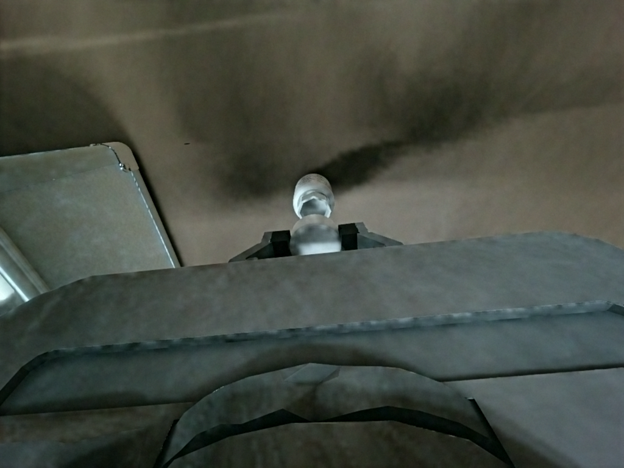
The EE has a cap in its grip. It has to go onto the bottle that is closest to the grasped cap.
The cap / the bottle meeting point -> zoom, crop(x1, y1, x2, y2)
crop(270, 180, 370, 280)
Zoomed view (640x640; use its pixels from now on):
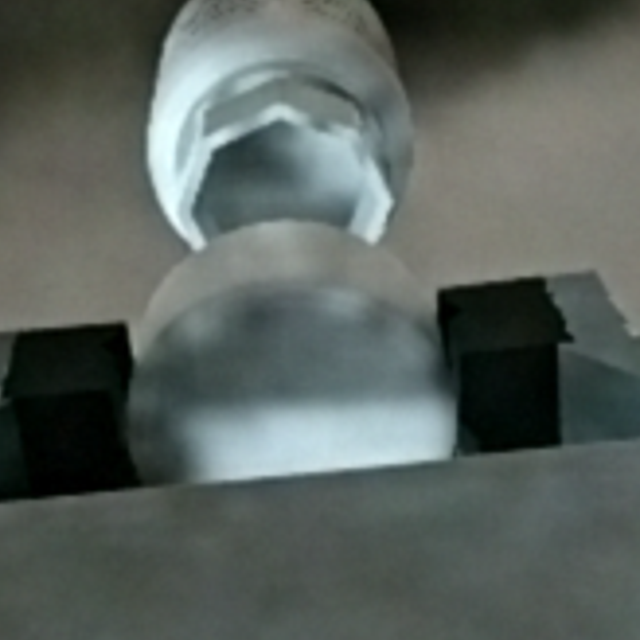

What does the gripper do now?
Shift the cap 4 mm to the near side. Then guide it straight on.
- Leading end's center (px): [289, 361]
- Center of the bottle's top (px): [283, 208]
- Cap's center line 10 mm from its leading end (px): [290, 411]
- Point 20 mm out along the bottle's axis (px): [286, 281]
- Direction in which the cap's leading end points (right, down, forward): [0.00, -0.44, 0.90]
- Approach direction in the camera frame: [-0.01, -0.45, 0.89]
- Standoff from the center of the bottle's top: 30 mm
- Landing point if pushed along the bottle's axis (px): [284, 241]
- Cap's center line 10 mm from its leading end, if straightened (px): [292, 412]
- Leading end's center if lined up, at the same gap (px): [288, 324]
